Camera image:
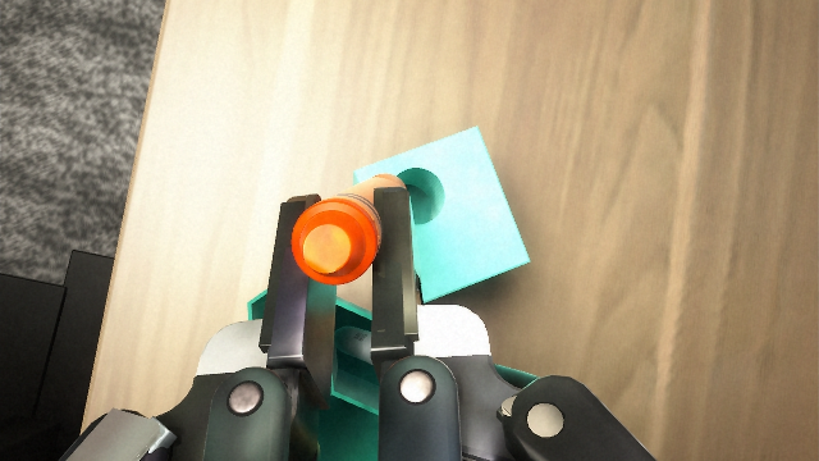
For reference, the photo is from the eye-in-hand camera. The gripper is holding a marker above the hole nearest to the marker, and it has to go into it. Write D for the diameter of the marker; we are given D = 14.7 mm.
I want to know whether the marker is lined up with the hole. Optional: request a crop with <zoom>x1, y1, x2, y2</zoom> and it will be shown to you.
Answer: <zoom>310, 70, 520, 280</zoom>
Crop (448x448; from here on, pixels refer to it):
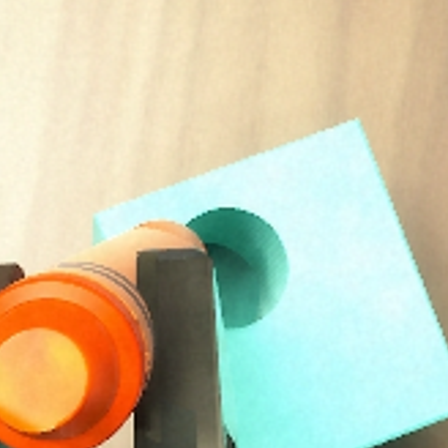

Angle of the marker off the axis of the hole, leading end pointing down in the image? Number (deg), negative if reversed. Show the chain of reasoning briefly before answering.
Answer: Leading end at (162, 266)
50 mm back along its center line: (128, 297)
If it were straight, that would be at (186, 209)
The difference has a component of 86.5 px down in the image
At about 8.37 px/mm, that's 86.5 / 8.37 = 10.3 mm
Its tail end leans asin(10.3 / 50) = 12° that way, so its leading end points up in the image
Final answer: -12

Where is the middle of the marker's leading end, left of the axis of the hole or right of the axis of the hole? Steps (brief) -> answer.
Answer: Leading end at (162, 266), hole at (228, 268)
Gap along the axis ≈ 4.4 mm
Pushed straight in, it lands at (160, 270)
Its miss has a component of 67.7 px left
Scale that way ≈ 6.38 px/mm
Offset = 67.7 / 6.38 = 10.6 mm
Final answer: Left

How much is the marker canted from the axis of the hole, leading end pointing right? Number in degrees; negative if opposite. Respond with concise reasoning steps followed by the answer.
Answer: Leading end at (162, 266)
50 mm back along its center line: (128, 297)
If it were straight, that would be at (186, 209)
The difference has a component of 57.2 px left
At about 8.43 px/mm, that's 57.2 / 8.43 = 6.8 mm
Its tail end leans asin(6.8 / 50) = 8° that way, so its leading end points right
Final answer: 8
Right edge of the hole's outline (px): (289, 268)
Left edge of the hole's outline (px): (166, 267)
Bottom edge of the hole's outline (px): (228, 329)
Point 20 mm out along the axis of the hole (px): (242, 249)
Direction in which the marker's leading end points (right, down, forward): [0.05, -0.12, 0.99]
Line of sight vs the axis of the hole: 10°
